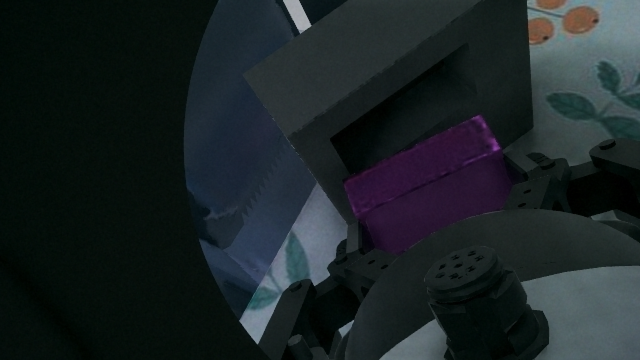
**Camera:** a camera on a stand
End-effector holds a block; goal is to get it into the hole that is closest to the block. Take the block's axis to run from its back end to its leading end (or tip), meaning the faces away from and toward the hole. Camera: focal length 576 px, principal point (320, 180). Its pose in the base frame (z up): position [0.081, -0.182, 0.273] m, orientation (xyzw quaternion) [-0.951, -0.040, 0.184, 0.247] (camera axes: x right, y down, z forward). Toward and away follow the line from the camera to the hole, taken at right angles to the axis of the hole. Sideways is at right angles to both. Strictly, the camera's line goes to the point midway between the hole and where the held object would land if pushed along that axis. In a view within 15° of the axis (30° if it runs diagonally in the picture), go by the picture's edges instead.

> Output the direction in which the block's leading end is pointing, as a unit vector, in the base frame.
[-0.44, 0.90, -0.01]
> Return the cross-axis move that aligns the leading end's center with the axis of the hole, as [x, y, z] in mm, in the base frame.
[5.1, 4.3, 20.1]
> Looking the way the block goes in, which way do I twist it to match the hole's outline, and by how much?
Clockwise, 3°
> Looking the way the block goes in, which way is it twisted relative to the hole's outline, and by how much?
Counterclockwise, 3°
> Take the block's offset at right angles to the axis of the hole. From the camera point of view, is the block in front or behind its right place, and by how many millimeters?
Behind, 18.2 mm
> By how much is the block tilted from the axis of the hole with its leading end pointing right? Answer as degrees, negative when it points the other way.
14
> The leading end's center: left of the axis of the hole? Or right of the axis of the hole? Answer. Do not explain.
left
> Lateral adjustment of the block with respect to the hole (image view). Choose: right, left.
Right
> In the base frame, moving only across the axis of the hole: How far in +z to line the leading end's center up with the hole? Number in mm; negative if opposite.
20.1
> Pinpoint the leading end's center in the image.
(419, 165)
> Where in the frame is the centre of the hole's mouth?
(407, 115)
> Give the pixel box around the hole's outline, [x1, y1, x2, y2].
[329, 41, 477, 182]
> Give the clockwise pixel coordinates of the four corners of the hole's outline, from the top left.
(329, 138), (467, 41), (477, 95), (354, 182)
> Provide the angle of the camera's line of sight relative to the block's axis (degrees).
57°
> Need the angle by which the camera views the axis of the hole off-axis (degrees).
55°
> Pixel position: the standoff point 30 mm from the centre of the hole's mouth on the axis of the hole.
(450, 161)
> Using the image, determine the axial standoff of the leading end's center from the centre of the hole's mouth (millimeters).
11.1 mm
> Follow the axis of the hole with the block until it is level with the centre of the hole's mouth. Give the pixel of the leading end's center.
(404, 149)
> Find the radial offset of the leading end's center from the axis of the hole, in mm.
21.2 mm
